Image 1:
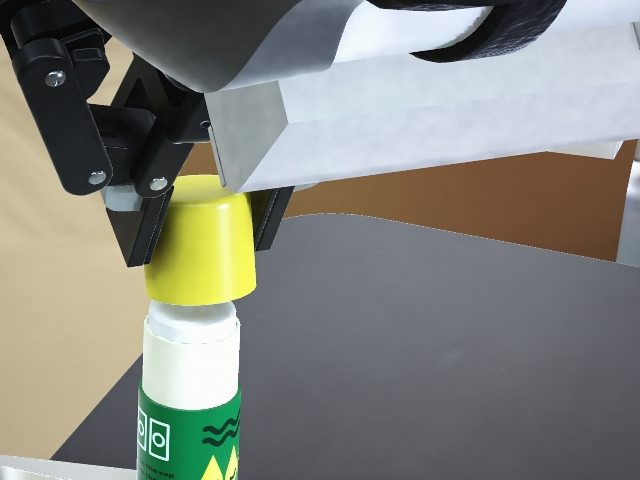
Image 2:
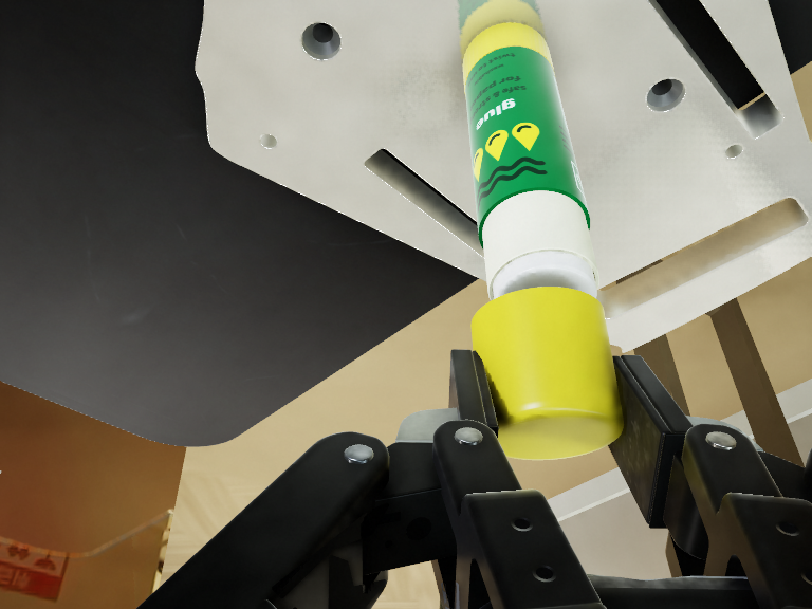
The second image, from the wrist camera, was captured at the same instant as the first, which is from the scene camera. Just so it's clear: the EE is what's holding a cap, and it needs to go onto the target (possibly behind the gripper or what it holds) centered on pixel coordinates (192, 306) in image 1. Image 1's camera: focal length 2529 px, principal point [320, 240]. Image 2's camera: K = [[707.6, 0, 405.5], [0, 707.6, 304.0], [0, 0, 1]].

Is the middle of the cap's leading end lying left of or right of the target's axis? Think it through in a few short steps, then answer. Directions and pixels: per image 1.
Leading end at [200, 288], target at [192, 306]
Gap along the axis ≈ 4.9 mm
Pushed straight on, it lands at [200, 304]
Its miss has a component of 7.4 px right
Scale that way ≈ 3.55 px/mm
Offset = 7.4 / 3.55 = 2.1 mm
=> right
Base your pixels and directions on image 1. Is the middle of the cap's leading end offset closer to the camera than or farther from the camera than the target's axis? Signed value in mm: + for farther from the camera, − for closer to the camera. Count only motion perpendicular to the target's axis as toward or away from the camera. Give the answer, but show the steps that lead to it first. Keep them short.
Image 1: leading end at [200, 288], target at [192, 306]
Image 2: leading end at [536, 320], target at [545, 303]
Let g be the gap along the axis, d the offset away from image 1's camera, and s the offset to the right in image 1
s ≈ 2.1 mm
In image 1 it looks 5.2 mm out along the axis: 0.89 g + 0.45 d = 5.2
In image 2 it looks -2.8 mm across the axis (right is positive): -0.62 d - 0.78 s = -2.8
Solving: g = 4.9 mm, d = 1.9 mm
=> 1.9
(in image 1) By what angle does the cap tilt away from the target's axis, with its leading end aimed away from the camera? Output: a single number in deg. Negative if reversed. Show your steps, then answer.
If it were straight, the cap would be seen about 63° from end-on
It's seen about 72° from end-on
Its back end leans 72 - 63 = 9° farther from the camera, so its leading end points closer to the camera
=> -9
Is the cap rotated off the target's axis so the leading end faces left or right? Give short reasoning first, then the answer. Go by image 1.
Leading end at [200, 288]
20 mm back along its center line: [196, 220]
If it were straight, that would be at [203, 224]
The difference has a component of 6.9 px left
At about 3.59 px/mm, that's 6.9 / 3.59 = 1.9 mm
Its back end leans asin(1.9 / 20) = 5° that way, so its leading end points right
=> right
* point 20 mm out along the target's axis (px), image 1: [195, 242]
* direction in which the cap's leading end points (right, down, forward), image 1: [0.05, 0.96, 0.29]
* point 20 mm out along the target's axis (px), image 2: [557, 370]
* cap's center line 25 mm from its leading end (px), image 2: [549, 419]
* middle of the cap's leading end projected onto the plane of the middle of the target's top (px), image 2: [534, 305]
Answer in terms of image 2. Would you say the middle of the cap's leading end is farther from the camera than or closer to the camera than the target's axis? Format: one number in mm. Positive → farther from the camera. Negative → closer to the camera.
0.2
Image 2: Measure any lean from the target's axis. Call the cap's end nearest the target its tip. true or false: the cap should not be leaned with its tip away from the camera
false
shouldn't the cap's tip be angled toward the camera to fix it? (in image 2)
no
